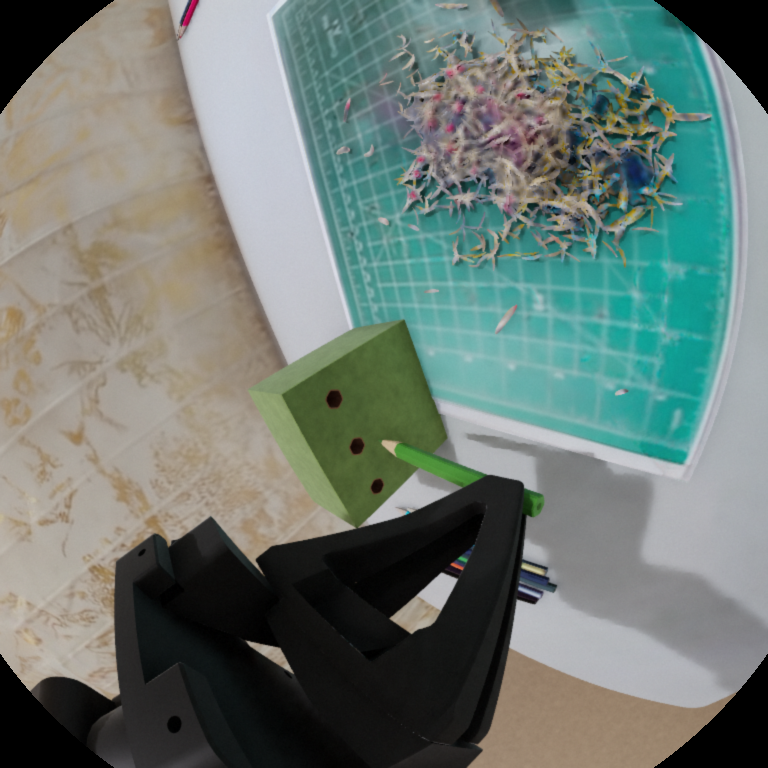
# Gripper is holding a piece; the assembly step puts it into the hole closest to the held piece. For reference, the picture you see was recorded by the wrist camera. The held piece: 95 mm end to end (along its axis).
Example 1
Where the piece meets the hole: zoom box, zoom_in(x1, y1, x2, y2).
zoom_in(330, 380, 430, 480)
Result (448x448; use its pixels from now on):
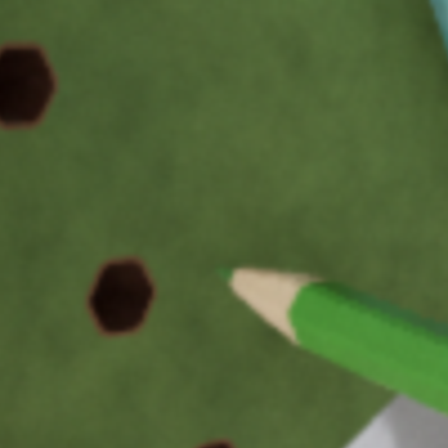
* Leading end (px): (217, 269)
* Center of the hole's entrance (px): (121, 297)
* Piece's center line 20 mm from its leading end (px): (317, 313)
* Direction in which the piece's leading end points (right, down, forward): [-0.54, -0.09, 0.84]
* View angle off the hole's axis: 38°
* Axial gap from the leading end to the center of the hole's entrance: 0.81 cm
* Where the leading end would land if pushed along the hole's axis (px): (174, 258)
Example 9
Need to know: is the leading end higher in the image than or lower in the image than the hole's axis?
Higher
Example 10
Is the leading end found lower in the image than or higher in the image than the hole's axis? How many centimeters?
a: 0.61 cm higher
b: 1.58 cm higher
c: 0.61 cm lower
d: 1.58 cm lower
a
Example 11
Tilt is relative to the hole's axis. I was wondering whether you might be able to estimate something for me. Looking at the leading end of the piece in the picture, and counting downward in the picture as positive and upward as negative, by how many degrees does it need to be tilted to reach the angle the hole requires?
+6°
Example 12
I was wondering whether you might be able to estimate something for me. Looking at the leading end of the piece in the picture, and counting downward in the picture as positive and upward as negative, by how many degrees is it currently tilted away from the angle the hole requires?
-6°
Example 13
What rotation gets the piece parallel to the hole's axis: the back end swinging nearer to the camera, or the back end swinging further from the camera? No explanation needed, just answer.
Further
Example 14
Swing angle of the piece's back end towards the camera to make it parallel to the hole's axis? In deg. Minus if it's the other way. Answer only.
-7
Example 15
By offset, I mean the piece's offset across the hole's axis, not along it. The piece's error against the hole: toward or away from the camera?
Away
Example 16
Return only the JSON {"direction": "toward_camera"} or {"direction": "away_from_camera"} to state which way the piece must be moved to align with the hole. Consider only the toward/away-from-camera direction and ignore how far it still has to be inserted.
{"direction": "toward_camera"}
